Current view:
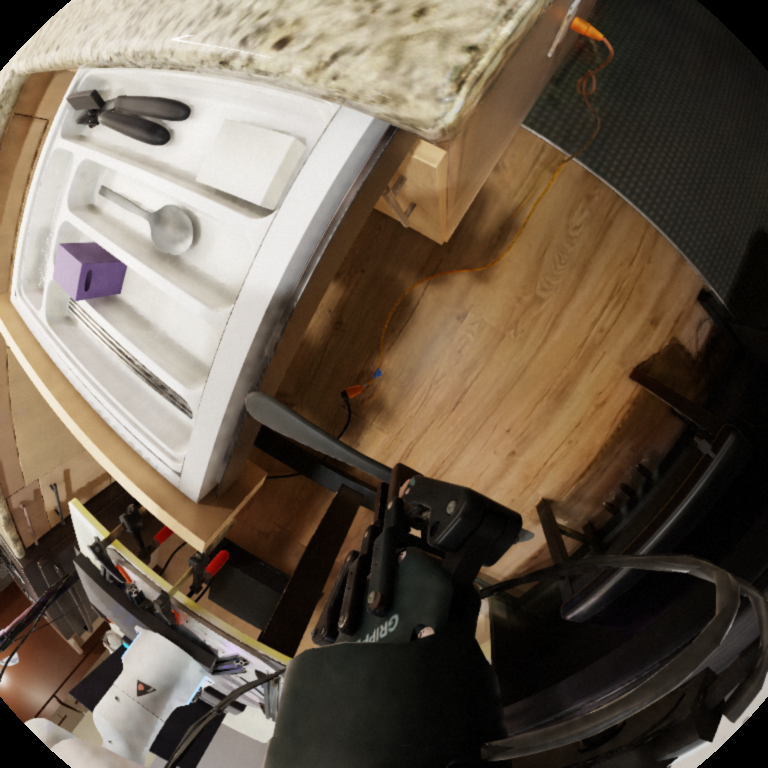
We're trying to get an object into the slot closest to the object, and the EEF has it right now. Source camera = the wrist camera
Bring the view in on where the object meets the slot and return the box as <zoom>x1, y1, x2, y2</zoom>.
<zoom>10, 180, 400, 570</zoom>
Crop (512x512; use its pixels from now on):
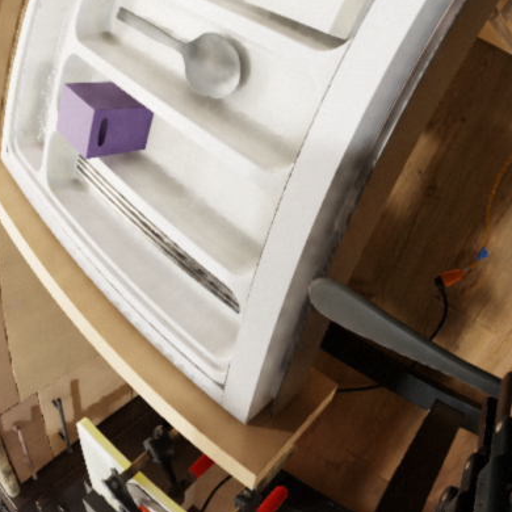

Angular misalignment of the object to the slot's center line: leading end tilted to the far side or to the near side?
Near side

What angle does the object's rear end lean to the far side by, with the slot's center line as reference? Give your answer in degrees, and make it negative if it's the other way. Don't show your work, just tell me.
8

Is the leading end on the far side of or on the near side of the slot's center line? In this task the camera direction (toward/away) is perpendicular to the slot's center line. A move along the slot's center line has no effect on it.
Near side
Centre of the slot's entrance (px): (102, 132)
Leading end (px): (309, 285)
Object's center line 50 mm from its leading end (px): (403, 340)
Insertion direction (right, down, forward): [-0.85, -0.52, 0.00]
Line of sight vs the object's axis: 79 deg
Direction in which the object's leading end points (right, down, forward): [-0.86, -0.50, -0.14]
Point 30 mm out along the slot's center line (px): (123, 150)
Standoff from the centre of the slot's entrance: 195.9 mm
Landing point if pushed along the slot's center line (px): (94, 119)
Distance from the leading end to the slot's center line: 13.8 mm
